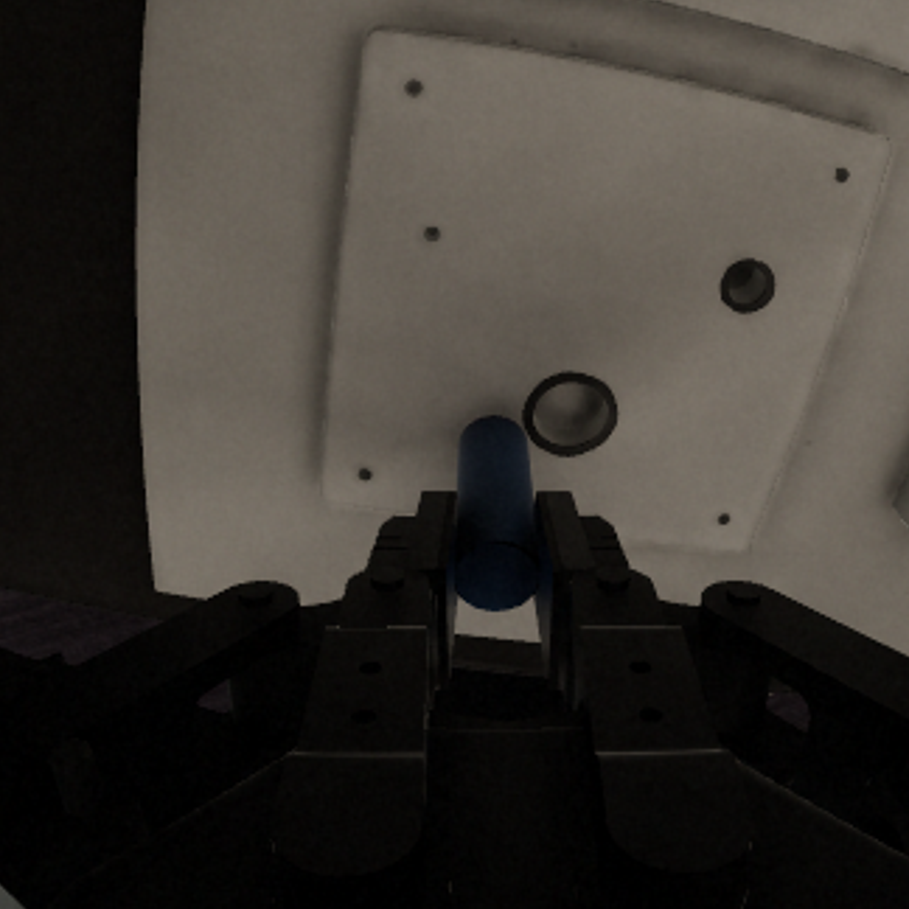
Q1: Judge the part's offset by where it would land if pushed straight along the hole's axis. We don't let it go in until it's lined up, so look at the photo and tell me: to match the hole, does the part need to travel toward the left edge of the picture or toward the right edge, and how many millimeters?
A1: Toward the right edge, 18 mm
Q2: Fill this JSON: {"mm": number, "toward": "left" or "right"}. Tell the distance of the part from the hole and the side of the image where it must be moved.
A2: {"mm": 18, "toward": "right"}
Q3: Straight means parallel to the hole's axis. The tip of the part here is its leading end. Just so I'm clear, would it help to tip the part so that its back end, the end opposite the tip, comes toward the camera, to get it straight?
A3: No
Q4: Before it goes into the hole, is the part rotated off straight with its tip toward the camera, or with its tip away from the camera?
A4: It's rotated with its tip away from the camera.
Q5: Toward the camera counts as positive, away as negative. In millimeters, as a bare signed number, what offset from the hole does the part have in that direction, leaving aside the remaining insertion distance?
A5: -5
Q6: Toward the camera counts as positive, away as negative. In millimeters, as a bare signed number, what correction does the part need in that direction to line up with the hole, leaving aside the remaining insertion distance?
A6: 5
